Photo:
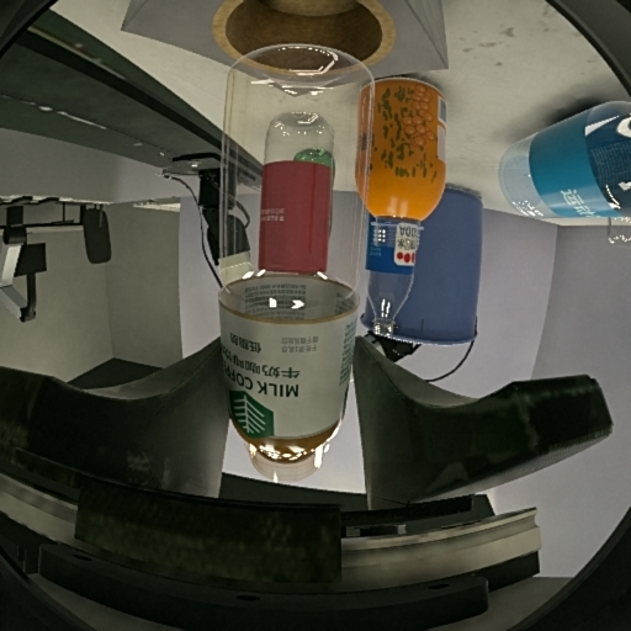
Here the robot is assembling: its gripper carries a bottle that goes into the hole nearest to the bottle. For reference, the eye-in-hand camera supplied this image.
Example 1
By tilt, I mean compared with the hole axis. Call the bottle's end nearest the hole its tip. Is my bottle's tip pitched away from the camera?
No.
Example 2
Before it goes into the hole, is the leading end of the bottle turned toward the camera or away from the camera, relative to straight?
toward
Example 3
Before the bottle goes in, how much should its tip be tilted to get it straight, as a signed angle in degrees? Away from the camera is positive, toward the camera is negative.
+9°
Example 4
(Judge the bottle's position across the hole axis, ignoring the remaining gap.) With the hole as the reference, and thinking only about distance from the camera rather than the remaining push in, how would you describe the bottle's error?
Further from the camera than the target
